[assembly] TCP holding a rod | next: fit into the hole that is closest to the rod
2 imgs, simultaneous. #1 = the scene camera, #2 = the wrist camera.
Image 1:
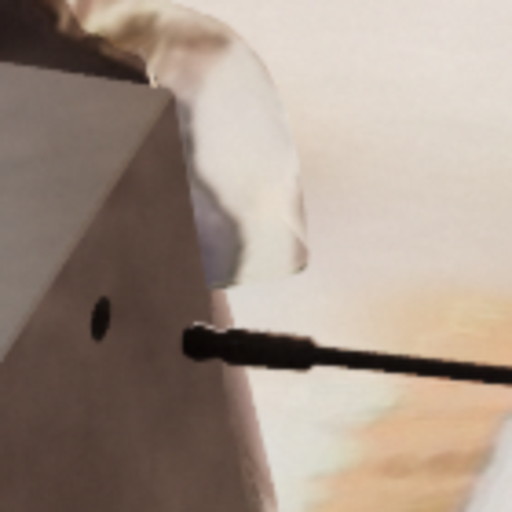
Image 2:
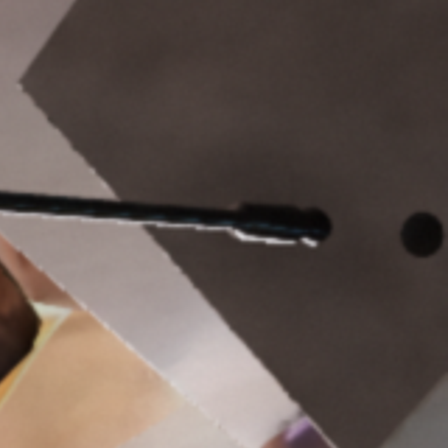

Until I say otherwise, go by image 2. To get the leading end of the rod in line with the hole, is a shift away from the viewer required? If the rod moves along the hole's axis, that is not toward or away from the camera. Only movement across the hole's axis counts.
no
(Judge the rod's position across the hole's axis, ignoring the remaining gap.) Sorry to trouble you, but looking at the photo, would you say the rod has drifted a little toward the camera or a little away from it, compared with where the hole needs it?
away
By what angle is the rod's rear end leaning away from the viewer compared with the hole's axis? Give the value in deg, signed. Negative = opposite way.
-1
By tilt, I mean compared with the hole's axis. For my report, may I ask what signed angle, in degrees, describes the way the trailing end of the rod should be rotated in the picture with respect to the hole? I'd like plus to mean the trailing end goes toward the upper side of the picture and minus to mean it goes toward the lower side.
+3°
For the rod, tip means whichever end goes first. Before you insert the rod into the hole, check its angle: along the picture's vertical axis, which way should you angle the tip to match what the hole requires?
Down
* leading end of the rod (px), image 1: (183, 340)
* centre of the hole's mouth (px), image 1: (100, 319)
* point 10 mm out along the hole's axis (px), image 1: (193, 335)
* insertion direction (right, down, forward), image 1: [-0.92, -0.15, 0.36]
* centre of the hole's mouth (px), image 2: (422, 234)
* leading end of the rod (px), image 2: (321, 226)
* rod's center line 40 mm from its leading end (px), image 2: (56, 206)
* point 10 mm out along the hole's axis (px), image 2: (363, 224)
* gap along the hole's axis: 6 mm
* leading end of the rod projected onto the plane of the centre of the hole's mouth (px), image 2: (357, 232)
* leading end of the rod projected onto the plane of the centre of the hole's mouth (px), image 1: (127, 330)
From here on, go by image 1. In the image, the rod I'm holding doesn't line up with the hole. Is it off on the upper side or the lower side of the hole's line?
lower
